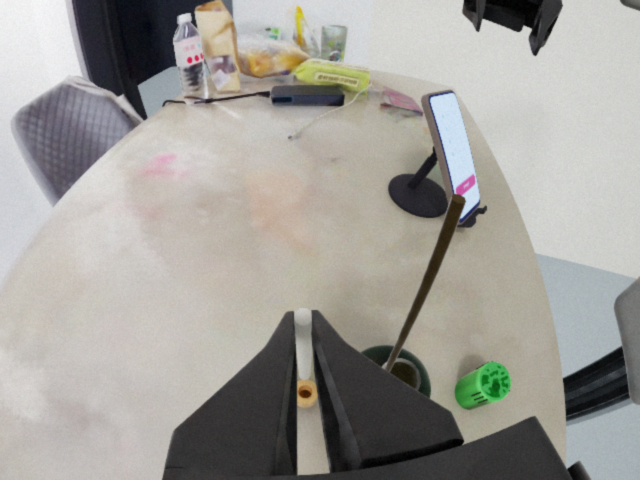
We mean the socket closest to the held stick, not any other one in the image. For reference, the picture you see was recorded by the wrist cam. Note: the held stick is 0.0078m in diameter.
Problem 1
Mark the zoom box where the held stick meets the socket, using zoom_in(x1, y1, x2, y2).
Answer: zoom_in(280, 320, 380, 420)
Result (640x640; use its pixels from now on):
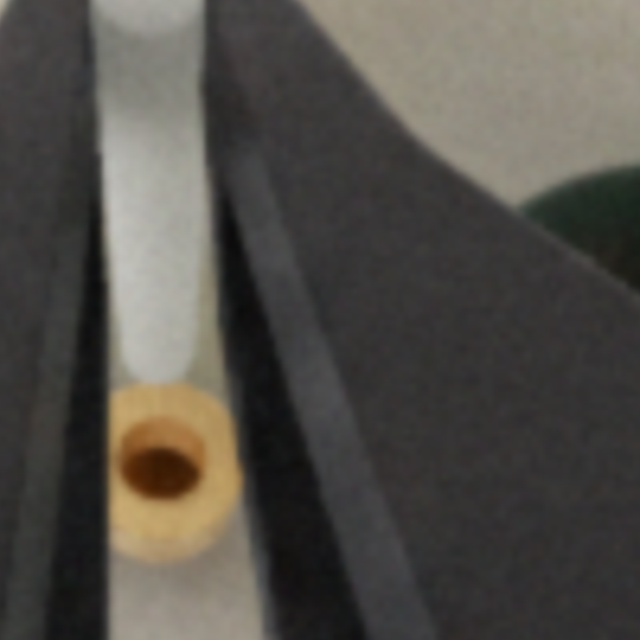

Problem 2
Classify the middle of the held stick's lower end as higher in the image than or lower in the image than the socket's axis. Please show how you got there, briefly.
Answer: Bottom at (158, 352), socket at (161, 458)
Gap along the axis ≈ 24.7 mm
Pushed straight in, it lands at (157, 395)
Its miss has a component of 63.2 px toward the top of the picture
Scale that way ≈ 7.62 px/mm
Offset = 63.2 / 7.62 = 8.3 mm
Answer: Higher

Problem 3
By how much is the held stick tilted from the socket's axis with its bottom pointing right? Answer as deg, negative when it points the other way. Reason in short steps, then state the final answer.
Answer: Bottom at (158, 352)
50 mm back along its center line: (155, 229)
If it were straight, that would be at (160, 227)
The difference has a component of 5.5 px left
At about 11.52 px/mm, that's 5.5 / 11.52 = 0.5 mm
Its upper end leans asin(0.5 / 50) = 1° that way, so its bottom points right
Answer: 1

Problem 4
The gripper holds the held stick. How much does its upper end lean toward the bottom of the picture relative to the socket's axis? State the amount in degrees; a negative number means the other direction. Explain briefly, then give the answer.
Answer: Bottom at (158, 352)
50 mm back along its center line: (155, 229)
If it were straight, that would be at (160, 227)
The difference has a component of 1.7 px toward the bottom of the picture
At about 10.72 px/mm, that's 1.7 / 10.72 = 0.2 mm
Its upper end leans asin(0.2 / 50) = 0° that way
Answer: 0

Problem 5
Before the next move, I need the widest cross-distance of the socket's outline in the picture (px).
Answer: 91 px

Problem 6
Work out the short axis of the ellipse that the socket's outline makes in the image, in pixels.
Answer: 84 px

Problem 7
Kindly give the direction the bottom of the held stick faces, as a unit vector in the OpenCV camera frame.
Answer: [-0.04, 0.64, 0.76]

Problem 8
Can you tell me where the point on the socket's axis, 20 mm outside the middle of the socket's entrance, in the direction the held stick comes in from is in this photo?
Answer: (162, 430)
